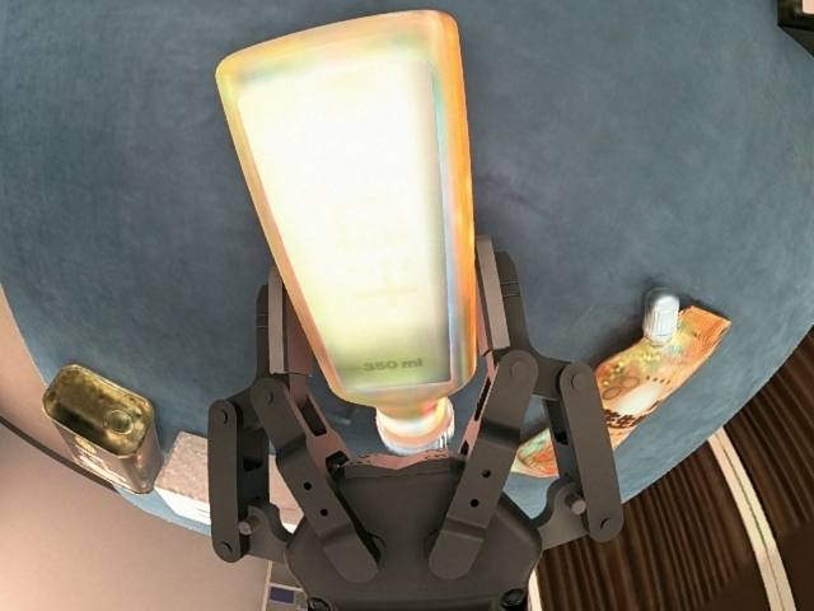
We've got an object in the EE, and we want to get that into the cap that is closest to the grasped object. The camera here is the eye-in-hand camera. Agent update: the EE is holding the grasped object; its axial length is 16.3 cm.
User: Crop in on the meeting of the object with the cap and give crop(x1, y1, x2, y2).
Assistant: crop(270, 210, 580, 520)
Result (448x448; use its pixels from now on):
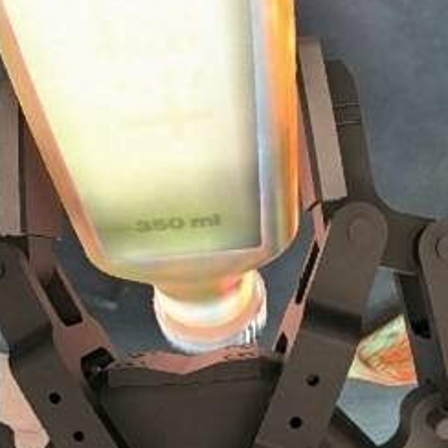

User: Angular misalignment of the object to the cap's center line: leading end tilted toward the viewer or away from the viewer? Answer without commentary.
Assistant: Away

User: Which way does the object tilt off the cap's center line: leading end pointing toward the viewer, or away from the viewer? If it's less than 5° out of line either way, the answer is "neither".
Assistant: neither

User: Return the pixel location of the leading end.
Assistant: (205, 287)

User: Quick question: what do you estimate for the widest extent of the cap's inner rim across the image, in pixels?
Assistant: 104 px

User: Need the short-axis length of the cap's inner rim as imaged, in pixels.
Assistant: 82 px

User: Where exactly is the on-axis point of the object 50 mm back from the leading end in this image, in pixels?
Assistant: (184, 189)

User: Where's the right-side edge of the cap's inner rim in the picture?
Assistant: (259, 283)

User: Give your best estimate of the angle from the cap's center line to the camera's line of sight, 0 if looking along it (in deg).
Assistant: 36.0°

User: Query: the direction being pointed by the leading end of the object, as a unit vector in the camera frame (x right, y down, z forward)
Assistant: [0.13, 0.76, 0.63]

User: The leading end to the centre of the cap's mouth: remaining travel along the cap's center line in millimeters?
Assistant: 4.3 mm

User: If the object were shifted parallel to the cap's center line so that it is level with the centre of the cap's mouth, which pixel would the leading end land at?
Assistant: (207, 294)

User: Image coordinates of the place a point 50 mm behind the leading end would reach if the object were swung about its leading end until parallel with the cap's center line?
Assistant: (184, 183)
